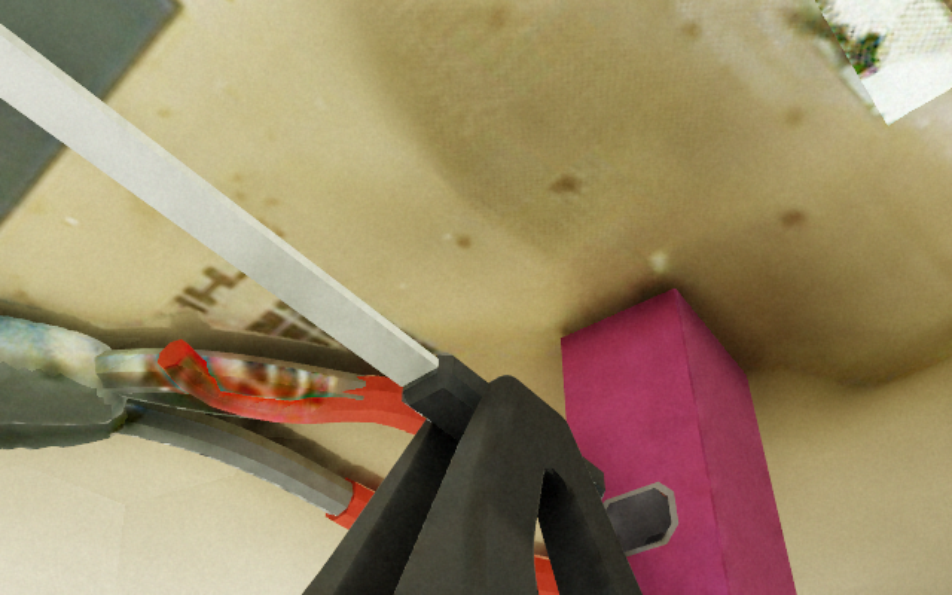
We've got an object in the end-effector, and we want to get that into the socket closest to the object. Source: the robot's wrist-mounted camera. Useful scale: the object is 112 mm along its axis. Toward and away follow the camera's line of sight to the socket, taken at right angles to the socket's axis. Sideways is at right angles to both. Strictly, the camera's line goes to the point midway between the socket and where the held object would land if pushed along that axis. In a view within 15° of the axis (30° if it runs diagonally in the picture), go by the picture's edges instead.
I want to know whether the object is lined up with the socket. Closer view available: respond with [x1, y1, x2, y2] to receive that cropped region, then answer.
[500, 415, 680, 595]
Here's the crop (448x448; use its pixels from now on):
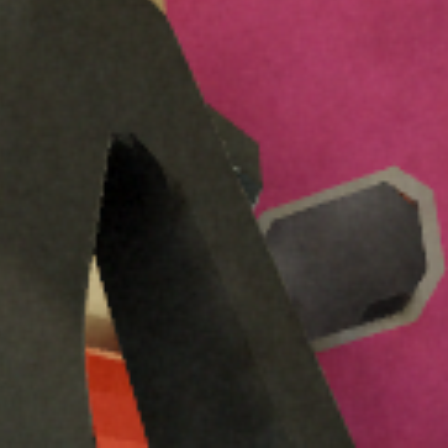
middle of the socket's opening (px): [336, 264]
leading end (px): [213, 202]
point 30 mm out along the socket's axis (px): [86, 45]
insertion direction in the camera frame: [0.58, 0.56, 0.59]
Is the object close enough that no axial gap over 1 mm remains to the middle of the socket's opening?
no
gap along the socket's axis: 13.3 mm
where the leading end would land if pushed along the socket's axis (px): [318, 291]
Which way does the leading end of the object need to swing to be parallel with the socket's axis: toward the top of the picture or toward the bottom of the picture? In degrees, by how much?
down, 3°
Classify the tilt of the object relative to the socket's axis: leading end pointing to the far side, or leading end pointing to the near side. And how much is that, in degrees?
near side, 4°
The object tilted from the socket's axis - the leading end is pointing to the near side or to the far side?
near side
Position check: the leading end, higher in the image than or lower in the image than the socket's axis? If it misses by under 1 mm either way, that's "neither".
lower
